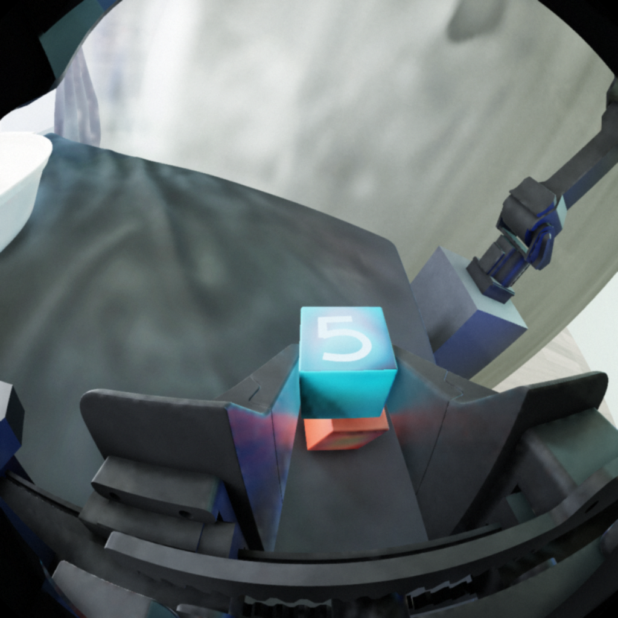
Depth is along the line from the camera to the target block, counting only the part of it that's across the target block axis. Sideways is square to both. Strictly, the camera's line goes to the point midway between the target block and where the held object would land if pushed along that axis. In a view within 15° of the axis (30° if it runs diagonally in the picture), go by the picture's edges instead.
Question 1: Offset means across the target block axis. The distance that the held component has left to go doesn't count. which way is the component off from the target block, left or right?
left
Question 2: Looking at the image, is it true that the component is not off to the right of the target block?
Yes
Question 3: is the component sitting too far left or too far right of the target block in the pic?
too far left
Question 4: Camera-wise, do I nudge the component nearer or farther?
farther
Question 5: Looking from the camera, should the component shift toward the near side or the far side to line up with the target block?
Far side
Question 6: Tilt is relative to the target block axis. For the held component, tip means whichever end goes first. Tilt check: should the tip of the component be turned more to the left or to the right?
left
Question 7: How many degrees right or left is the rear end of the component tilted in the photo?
19° left.
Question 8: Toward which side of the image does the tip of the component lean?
Right
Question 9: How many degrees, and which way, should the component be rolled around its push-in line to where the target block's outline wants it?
8° counterclockwise.
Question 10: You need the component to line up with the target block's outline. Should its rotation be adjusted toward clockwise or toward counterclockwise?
It should be adjusted toward counterclockwise.
